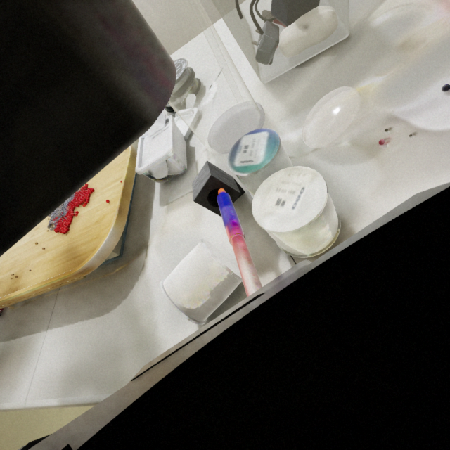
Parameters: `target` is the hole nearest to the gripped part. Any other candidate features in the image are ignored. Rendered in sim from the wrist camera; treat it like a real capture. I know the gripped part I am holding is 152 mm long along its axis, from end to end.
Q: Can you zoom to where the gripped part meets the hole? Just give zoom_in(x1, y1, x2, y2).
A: zoom_in(160, 150, 260, 250)
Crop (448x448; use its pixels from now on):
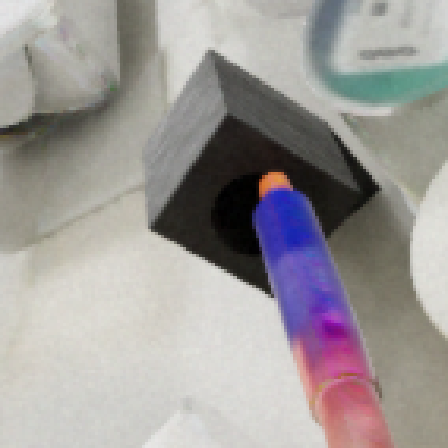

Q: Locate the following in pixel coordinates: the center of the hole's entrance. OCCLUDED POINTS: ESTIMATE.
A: (255, 215)

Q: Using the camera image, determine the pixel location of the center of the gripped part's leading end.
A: (273, 183)

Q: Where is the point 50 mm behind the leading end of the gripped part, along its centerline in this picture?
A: (329, 344)

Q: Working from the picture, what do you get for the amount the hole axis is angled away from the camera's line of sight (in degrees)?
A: 23.6°

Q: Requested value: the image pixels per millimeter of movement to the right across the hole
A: 5.7

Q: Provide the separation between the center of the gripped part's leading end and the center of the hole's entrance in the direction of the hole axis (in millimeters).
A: 3 mm

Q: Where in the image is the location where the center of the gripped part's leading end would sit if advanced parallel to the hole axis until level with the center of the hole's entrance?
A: (271, 176)

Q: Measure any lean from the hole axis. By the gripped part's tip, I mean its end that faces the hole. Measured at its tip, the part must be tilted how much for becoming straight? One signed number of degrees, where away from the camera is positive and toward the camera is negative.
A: +5.5°

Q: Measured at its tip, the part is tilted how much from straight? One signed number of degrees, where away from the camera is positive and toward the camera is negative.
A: -5.5°

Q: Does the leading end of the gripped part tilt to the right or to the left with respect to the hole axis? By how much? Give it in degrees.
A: Left, 0.6°

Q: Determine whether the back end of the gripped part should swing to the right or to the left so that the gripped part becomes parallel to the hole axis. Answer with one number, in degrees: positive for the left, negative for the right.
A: 0.6

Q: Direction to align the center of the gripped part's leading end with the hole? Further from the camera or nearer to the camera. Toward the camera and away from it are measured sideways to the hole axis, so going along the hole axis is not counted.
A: Further

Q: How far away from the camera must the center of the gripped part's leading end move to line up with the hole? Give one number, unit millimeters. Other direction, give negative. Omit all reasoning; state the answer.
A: 6
